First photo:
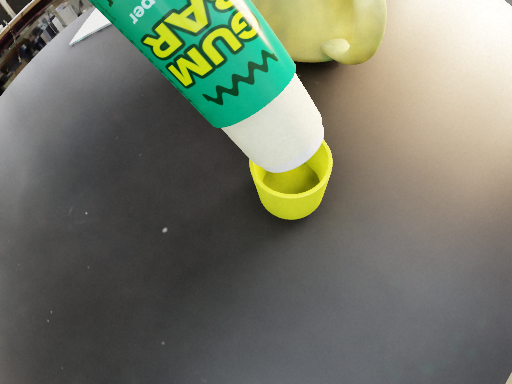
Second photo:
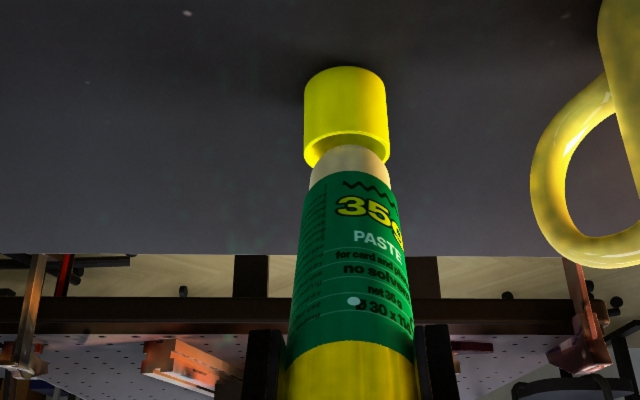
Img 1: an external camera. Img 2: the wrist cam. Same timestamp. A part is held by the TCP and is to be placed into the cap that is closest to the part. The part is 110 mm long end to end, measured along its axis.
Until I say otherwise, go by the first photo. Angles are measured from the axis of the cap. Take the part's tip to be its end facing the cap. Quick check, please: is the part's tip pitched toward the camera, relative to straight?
Yes

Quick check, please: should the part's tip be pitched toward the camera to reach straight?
No

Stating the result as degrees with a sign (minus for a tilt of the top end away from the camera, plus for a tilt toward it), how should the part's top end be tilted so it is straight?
+16°

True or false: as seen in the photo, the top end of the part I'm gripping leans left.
True

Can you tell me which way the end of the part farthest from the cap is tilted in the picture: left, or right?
Left

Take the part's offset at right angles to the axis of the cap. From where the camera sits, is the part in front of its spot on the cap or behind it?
behind

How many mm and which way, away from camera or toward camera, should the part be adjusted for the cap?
1 mm toward the camera.
